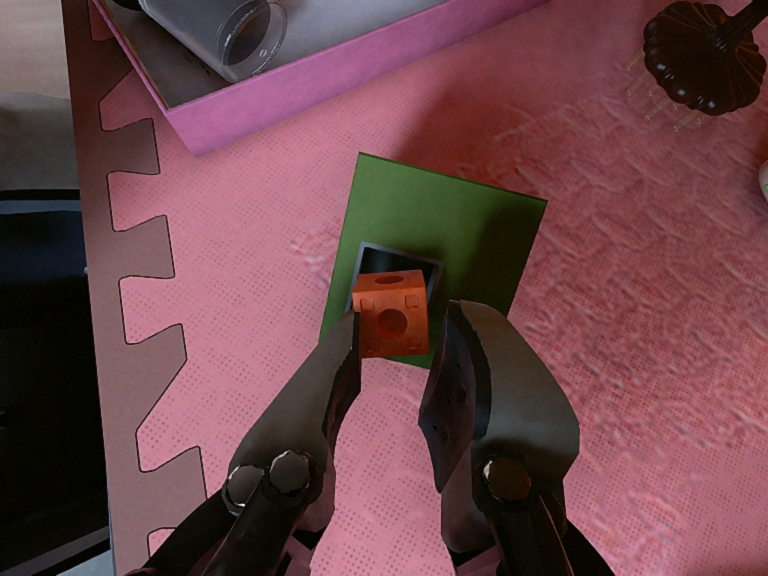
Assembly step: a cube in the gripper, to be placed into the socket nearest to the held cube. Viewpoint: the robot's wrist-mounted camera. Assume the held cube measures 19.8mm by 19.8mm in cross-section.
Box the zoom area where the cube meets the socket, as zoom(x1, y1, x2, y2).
zoom(280, 200, 470, 390)
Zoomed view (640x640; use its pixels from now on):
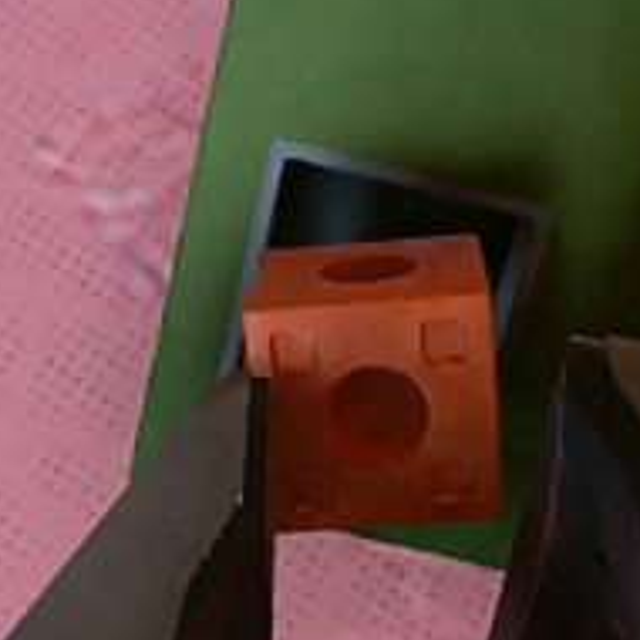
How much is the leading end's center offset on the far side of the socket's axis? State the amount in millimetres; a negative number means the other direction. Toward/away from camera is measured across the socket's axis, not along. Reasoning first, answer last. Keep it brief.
Leading end at (379, 342), socket at (379, 308)
Gap along the axis ≈ 0.7 mm
Pushed straight in, it lands at (379, 339)
Its miss has a component of 31.0 px away from the camera
Scale that way ≈ 10.06 px/mm
Offset = 31.0 / 10.06 = 3.1 mm
=> 3.1
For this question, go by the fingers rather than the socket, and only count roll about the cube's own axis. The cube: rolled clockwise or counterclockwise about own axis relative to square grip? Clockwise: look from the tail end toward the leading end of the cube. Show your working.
Across its leading end, its midline runs from (276, 349) to (483, 334)
Square in the fingers, that would run from (276, 336) to (483, 347)
So it's rolled about 8° counterclockwise
=> Counterclockwise
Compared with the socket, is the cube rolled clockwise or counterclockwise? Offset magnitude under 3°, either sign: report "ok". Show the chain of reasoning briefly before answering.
Across its leading end, its midline runs from (276, 349) to (483, 334)
Matched to the socket, that would run from (278, 317) to (480, 366)
So it's rolled about 19° counterclockwise
=> Counterclockwise
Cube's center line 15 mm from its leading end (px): (376, 396)
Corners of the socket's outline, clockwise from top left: (284, 155), (537, 218), (468, 453), (228, 394)
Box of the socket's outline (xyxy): [228, 155, 537, 453]
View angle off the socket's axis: 16°
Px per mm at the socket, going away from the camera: 10.1
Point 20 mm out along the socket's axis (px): (375, 377)
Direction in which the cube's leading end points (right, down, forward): [0.04, -0.27, 0.96]
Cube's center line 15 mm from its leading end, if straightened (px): (376, 395)
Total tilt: 1°
